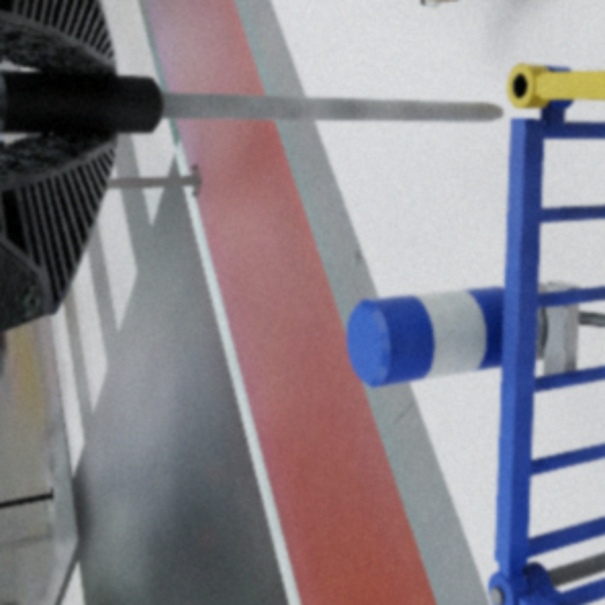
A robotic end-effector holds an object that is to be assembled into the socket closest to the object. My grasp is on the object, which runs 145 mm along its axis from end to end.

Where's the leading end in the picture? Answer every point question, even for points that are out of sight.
[499, 112]
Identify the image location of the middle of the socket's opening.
[519, 86]
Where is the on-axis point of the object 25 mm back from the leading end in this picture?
[437, 111]
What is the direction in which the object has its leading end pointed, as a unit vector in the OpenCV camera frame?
[0.76, -0.03, 0.65]
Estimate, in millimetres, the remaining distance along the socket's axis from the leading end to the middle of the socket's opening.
8.5 mm
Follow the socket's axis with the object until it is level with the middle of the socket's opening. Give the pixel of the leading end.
[521, 113]
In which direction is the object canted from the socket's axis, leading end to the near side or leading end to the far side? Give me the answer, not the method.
far side
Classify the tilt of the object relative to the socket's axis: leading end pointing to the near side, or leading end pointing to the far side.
far side
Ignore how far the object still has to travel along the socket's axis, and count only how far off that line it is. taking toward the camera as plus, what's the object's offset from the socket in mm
+1.7 mm
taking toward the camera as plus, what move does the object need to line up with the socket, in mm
-1.7 mm
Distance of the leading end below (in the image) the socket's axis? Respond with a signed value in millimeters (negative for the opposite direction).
8.4
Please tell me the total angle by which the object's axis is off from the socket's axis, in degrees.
9
